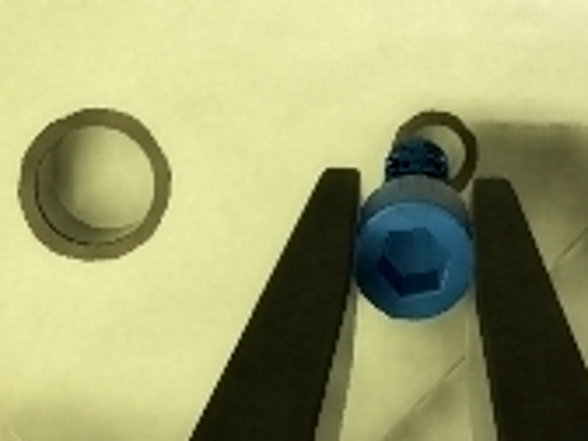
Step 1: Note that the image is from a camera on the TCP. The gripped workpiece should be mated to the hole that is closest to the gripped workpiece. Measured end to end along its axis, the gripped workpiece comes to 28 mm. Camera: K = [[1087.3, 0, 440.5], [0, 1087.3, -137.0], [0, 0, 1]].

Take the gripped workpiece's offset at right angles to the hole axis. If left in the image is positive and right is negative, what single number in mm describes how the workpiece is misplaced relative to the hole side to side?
+2.6 mm

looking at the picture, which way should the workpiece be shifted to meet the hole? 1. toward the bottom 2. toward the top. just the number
1

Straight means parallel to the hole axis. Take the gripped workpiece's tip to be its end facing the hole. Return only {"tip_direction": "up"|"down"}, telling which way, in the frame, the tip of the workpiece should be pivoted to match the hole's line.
{"tip_direction": "down"}

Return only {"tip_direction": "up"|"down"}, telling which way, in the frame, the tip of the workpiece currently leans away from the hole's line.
{"tip_direction": "up"}
